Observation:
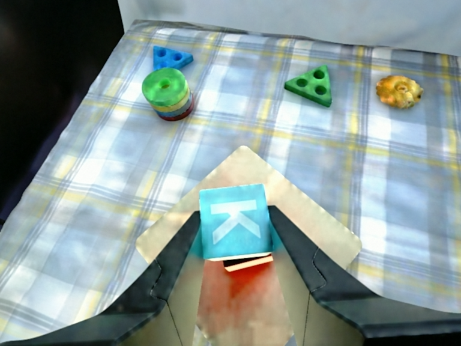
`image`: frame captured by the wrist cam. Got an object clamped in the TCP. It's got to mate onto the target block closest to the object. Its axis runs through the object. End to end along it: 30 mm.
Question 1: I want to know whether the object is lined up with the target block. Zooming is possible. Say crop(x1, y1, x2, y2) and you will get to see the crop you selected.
crop(160, 150, 310, 300)
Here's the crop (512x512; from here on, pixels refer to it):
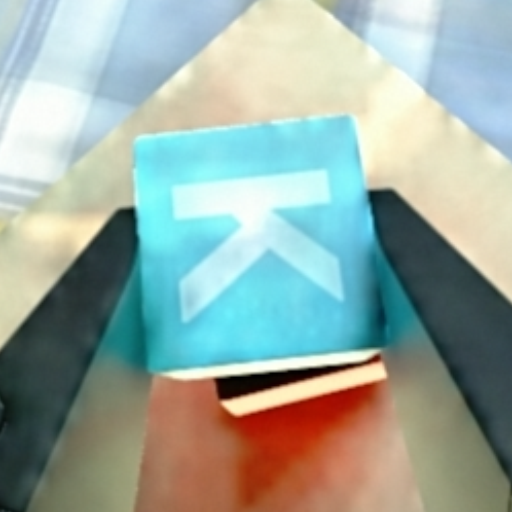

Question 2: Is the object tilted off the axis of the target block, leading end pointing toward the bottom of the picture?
no

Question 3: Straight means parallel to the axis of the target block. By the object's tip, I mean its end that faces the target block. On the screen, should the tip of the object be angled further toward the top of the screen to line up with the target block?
No

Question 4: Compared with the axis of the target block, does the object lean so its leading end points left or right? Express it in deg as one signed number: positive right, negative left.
-0.8

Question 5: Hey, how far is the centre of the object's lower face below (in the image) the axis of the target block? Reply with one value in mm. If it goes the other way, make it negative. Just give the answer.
-1.4

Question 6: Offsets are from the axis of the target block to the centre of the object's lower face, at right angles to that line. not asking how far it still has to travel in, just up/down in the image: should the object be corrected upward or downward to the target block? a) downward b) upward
a

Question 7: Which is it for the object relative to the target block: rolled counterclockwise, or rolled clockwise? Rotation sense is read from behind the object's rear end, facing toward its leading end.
clockwise

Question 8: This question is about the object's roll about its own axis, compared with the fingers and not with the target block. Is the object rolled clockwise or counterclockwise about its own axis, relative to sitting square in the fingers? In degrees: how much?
counterclockwise, 2.0°
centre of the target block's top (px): [288, 285]
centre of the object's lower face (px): [262, 271]
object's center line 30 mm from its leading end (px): [255, 237]
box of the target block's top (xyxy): [178, 176, 407, 405]
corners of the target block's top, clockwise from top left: [178, 220], [352, 176], [407, 356], [217, 405]
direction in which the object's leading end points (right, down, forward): [0.05, 0.35, 0.93]

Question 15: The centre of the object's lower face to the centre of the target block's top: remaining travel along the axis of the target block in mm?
Unclear when looking along the axis: probably 0 to 12 mm. A side view would settle it.
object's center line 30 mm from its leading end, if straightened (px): [251, 219]
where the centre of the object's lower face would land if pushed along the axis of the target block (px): [263, 277]
